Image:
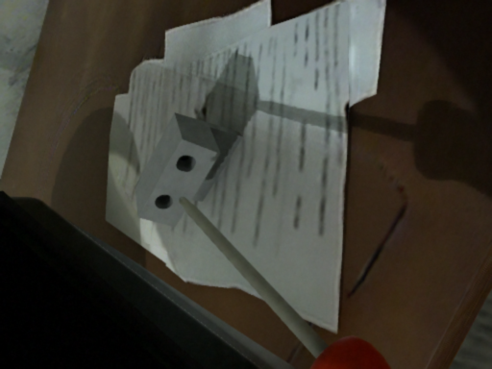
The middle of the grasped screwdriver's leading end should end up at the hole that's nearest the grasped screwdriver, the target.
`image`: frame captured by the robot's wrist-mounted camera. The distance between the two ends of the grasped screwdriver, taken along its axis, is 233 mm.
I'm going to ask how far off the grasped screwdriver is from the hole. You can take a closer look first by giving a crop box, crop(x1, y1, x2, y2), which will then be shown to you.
crop(110, 130, 220, 240)
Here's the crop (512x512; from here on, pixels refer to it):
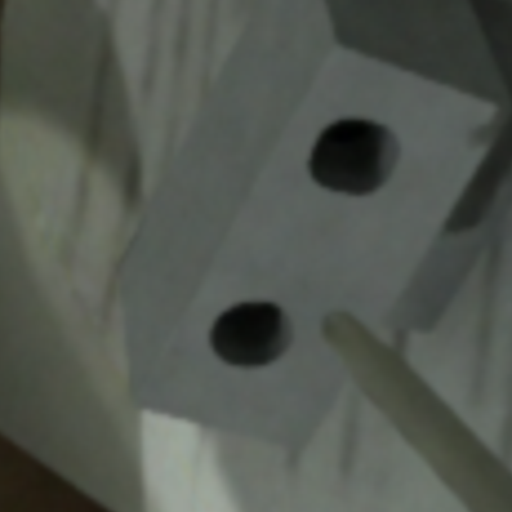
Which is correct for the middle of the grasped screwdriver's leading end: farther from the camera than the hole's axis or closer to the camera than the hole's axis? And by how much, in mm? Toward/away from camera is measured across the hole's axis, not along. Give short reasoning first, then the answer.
Leading end at (327, 315), hole at (354, 157)
Gap along the axis ≈ 24.9 mm
Pushed straight in, it lands at (299, 195)
Its miss has a component of 23.7 px farther from the camera
Scale that way ≈ 6.67 px/mm
Offset = 23.7 / 6.67 = 3.6 mm
=> farther, 3.6 mm
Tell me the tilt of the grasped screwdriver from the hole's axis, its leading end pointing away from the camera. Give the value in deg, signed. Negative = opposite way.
6
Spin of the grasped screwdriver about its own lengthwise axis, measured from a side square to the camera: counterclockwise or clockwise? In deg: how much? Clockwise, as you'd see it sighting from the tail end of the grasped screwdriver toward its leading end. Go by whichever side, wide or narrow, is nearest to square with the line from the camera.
Hard to tell from this view: somewhere between 24° clockwise and 7° counterclockwise. I'd look again from closer, or from another side.
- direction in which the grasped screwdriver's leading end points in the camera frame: [-0.50, -0.39, 0.77]
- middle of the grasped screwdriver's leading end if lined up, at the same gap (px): (388, 274)
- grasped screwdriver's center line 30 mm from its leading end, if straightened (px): (369, 489)
